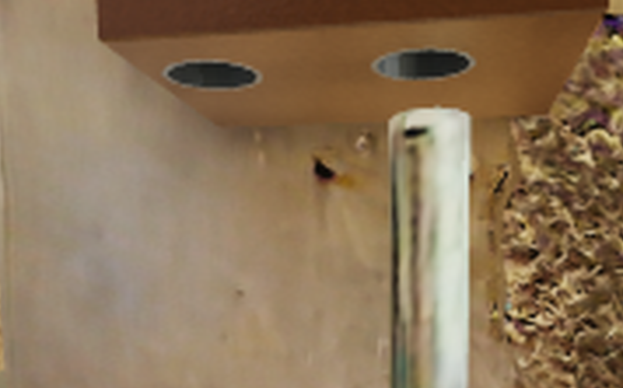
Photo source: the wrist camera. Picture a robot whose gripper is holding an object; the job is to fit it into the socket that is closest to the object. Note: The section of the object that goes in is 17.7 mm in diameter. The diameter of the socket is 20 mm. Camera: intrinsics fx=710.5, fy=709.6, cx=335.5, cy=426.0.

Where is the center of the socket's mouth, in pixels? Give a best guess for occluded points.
x=422, y=65
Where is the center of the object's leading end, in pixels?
x=429, y=120
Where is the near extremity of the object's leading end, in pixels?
x=429, y=107
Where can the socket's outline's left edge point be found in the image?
x=376, y=67
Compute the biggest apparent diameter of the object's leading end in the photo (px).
81
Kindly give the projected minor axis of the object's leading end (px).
24
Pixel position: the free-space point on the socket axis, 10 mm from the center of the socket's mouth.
x=421, y=114
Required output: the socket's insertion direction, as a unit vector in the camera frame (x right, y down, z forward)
[0.00, -0.98, -0.19]
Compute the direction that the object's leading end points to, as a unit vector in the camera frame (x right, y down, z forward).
[-0.01, -0.99, -0.12]
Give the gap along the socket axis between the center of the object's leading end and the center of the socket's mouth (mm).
11.3
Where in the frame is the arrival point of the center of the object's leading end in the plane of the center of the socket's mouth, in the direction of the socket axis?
x=430, y=66
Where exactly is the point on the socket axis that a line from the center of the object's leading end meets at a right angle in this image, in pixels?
x=421, y=120
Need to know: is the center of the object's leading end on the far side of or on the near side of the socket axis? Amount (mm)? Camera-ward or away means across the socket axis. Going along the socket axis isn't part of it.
Unclear from this view: probably between 6.0 mm to the near side and 5.0 mm to the far side. A closer look or another angle would help.
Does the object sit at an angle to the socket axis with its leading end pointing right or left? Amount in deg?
1° left
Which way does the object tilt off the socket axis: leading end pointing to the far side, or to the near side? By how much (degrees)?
4° to the far side
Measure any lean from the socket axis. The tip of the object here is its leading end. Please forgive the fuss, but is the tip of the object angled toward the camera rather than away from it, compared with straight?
No
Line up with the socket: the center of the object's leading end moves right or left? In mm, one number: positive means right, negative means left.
-1.7
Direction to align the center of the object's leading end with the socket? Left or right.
Left
